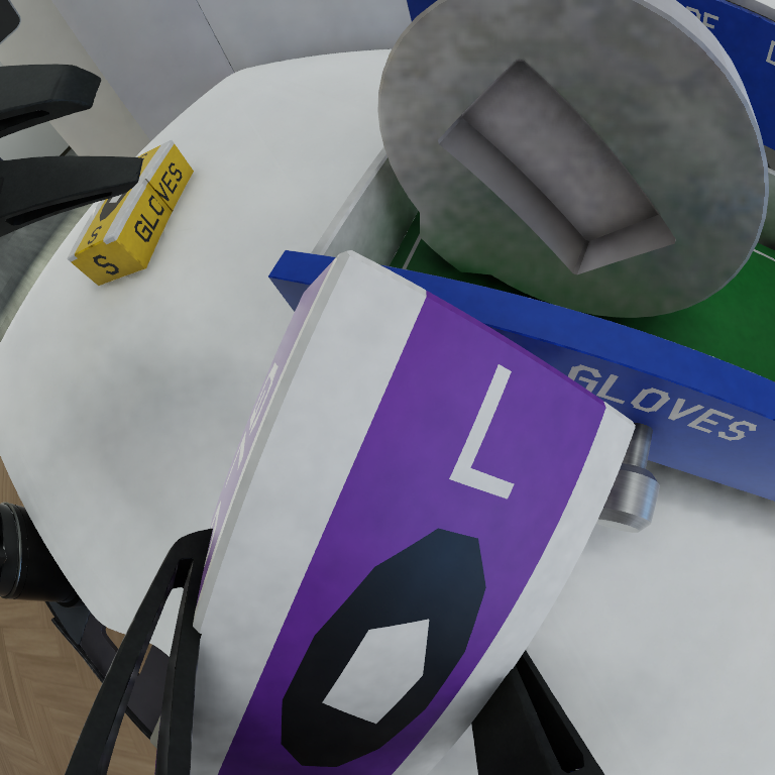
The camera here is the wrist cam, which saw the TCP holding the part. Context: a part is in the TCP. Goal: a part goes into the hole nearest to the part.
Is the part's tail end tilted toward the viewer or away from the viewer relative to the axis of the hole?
away

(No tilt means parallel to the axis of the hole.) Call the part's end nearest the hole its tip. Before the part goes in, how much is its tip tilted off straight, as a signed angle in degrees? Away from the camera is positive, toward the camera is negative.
-13°

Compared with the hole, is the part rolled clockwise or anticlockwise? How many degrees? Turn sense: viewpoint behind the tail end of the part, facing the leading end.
1° clockwise

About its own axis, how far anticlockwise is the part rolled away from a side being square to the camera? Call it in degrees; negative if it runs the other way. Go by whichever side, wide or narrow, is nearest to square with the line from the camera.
-28

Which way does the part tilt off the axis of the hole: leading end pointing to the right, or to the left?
left

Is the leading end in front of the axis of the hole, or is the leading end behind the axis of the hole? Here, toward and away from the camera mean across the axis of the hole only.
in front

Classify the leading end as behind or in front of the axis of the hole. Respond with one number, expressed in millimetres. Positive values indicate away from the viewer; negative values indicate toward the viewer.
-4.0
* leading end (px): [468, 349]
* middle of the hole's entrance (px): [557, 182]
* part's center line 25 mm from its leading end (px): [420, 460]
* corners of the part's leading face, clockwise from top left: [345, 243], [639, 424], [519, 397], [305, 288]
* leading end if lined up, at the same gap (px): [466, 357]
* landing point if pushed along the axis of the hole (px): [560, 173]
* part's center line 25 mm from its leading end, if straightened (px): [409, 454]
